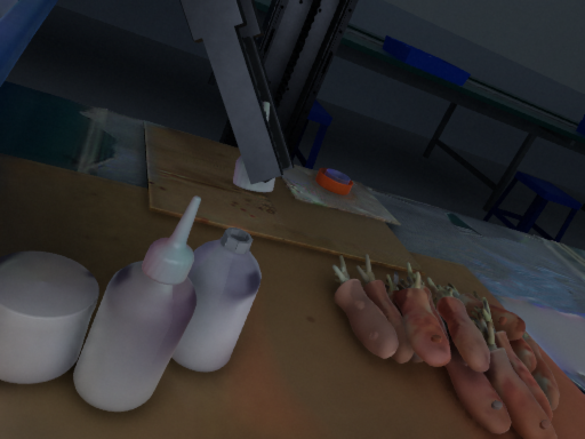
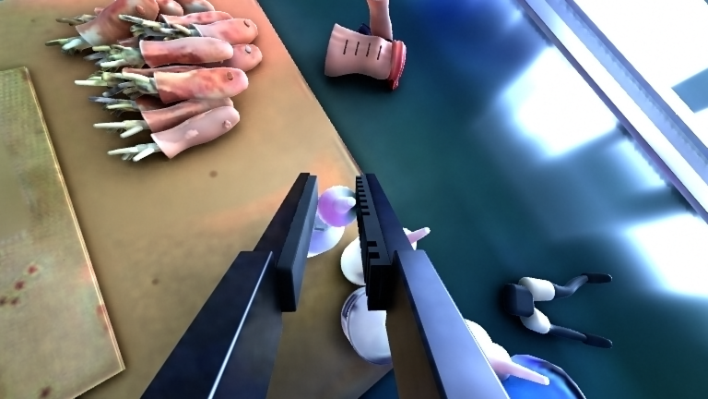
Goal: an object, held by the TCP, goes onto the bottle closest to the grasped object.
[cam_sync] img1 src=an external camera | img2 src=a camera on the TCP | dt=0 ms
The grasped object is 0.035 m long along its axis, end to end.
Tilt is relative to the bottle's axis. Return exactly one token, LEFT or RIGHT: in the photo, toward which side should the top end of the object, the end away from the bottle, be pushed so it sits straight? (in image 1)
RIGHT

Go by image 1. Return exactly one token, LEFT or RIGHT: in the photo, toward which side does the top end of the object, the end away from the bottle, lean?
LEFT

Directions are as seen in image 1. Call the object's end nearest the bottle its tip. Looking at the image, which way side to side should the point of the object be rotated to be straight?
Left

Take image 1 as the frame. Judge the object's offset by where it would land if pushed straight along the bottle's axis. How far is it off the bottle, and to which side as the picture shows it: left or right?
2.3 mm to the left

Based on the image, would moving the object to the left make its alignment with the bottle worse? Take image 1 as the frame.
Yes

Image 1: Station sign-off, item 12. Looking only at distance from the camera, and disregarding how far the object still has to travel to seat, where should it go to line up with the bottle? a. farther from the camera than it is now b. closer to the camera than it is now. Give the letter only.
a

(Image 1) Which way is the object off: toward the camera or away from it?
Toward the camera, 4.2 mm.

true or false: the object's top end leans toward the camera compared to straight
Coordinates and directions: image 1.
false

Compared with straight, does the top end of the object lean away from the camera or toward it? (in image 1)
away

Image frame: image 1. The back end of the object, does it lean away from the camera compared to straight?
Yes
